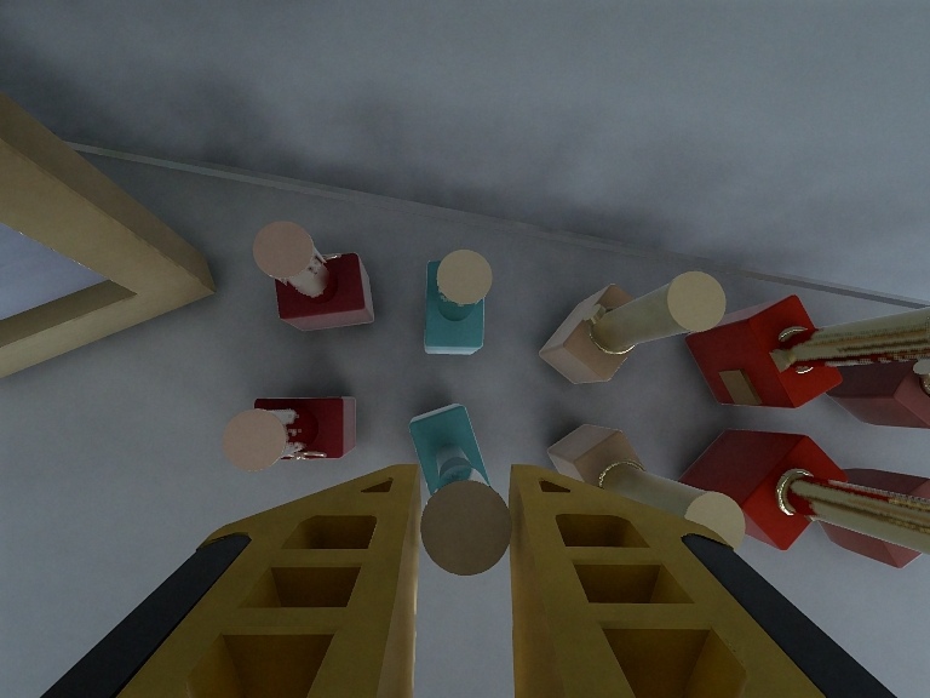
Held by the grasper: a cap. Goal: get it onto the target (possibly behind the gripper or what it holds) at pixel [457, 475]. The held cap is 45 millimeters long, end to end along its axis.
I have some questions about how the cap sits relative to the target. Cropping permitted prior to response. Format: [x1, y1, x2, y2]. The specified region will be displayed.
[390, 430, 520, 560]
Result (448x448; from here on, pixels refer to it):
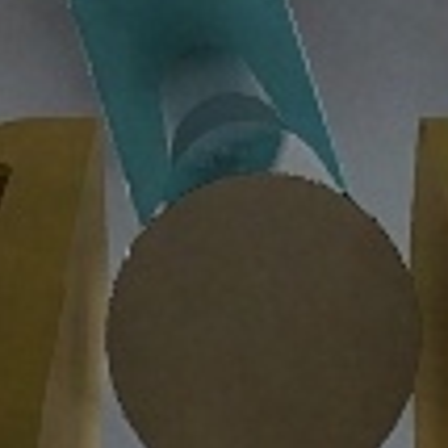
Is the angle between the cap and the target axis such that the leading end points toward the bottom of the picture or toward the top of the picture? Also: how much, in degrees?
4° down
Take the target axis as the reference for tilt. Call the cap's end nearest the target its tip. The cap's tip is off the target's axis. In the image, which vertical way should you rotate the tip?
Up
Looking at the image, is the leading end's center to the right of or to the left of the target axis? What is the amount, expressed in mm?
1.0 mm right
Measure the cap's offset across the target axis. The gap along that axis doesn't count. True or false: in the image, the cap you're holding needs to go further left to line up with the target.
True
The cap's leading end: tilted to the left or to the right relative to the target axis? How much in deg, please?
3° right
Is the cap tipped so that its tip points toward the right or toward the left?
Its tip points toward the right.
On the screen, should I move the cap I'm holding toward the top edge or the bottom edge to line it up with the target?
top
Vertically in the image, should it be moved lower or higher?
Higher
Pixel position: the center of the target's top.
(232, 155)
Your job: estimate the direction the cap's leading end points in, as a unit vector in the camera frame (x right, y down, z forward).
[-0.02, 0.16, 0.99]
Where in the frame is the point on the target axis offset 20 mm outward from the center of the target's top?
(252, 207)
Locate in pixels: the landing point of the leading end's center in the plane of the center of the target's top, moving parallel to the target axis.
(245, 199)
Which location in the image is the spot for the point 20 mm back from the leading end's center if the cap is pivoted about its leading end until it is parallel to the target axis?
(273, 272)
